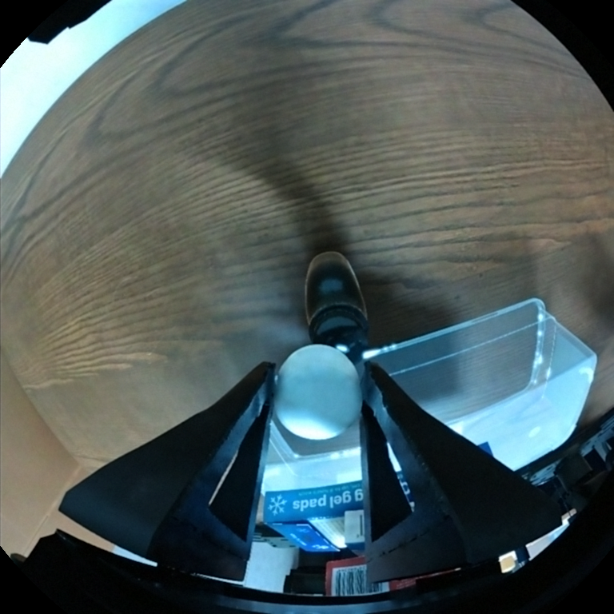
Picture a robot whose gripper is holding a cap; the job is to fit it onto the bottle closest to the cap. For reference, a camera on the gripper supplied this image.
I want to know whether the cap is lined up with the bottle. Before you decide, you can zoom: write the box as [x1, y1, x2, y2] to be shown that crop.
[230, 290, 410, 470]
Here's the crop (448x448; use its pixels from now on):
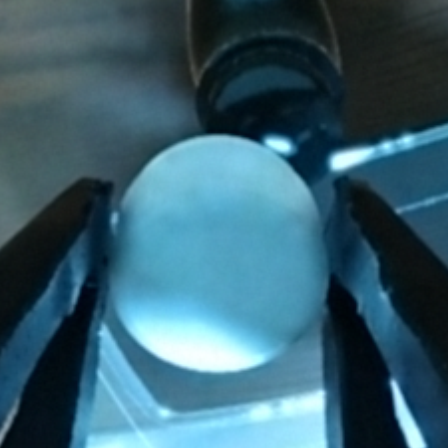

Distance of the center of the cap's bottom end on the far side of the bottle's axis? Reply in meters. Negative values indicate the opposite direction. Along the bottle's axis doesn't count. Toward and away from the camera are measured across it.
0.005

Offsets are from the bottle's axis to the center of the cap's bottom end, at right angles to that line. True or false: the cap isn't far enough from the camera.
False

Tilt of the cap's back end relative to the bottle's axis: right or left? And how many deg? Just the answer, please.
Right, 2°

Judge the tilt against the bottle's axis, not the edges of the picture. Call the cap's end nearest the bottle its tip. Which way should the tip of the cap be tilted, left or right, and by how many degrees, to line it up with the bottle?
Right, 2 degrees

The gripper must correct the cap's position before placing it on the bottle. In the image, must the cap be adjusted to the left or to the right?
To the right

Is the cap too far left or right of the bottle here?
left

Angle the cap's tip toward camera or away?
toward

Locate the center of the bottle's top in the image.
x=274, y=141

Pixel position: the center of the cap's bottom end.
x=218, y=220

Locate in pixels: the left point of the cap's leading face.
x=127, y=222

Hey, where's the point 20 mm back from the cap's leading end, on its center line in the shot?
x=219, y=286

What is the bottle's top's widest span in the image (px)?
138 px

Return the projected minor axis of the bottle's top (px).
118 px

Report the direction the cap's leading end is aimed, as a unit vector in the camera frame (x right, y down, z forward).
[0.03, -0.19, 0.98]

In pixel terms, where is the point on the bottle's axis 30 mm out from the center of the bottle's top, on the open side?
x=285, y=249

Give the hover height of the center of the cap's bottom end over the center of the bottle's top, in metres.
0.016 m

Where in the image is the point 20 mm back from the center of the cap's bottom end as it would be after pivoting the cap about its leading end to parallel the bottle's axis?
x=214, y=306

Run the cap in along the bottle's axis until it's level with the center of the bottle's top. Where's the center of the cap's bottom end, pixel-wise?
x=220, y=168

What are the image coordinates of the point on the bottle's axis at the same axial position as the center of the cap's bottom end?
x=279, y=191

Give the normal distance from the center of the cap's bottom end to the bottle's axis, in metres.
0.011 m
